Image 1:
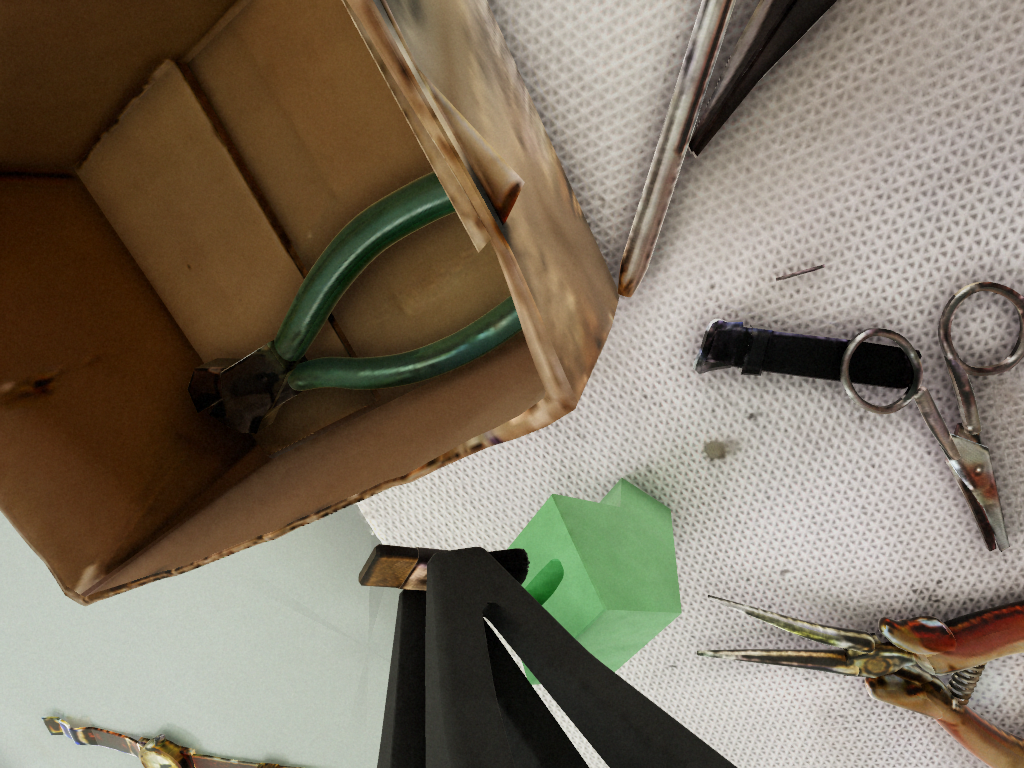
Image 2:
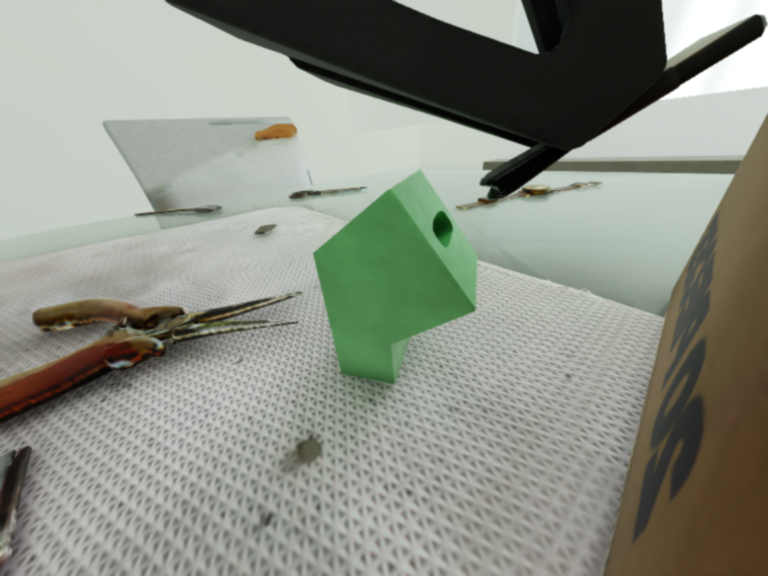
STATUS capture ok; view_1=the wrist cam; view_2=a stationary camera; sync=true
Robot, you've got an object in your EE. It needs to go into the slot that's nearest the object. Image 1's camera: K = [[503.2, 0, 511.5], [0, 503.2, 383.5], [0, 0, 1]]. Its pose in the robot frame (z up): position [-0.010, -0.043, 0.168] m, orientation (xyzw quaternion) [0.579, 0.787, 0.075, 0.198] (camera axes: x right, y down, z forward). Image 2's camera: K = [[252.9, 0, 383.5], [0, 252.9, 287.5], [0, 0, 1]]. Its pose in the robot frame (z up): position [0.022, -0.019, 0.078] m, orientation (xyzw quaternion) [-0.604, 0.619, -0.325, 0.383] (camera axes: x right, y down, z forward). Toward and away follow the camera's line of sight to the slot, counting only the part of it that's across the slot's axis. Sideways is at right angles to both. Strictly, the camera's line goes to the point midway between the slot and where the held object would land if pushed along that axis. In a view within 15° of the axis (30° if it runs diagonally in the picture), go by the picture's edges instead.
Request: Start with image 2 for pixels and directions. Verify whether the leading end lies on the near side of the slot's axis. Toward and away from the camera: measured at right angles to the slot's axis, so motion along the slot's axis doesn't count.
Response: yes

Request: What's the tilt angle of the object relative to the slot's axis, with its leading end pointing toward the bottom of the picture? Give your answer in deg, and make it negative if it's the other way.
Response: -1

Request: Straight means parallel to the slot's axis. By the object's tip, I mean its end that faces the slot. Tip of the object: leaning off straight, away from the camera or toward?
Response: Toward

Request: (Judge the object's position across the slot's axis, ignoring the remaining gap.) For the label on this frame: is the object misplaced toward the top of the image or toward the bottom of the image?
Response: Top

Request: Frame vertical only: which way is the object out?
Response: Toward the top

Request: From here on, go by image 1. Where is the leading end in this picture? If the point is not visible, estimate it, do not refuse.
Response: [521, 577]

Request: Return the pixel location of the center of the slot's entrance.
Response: [539, 589]

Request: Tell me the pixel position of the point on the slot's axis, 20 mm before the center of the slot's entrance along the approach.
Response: [481, 585]

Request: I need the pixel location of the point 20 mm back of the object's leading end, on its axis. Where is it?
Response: [452, 572]

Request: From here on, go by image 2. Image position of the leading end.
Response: [483, 191]

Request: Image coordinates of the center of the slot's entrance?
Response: [443, 226]

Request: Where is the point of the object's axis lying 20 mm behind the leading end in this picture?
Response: [580, 130]

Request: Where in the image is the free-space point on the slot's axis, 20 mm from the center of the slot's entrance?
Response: [509, 185]

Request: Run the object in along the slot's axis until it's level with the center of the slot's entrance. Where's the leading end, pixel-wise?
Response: [430, 225]

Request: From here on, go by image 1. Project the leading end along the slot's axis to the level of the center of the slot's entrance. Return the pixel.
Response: [564, 581]
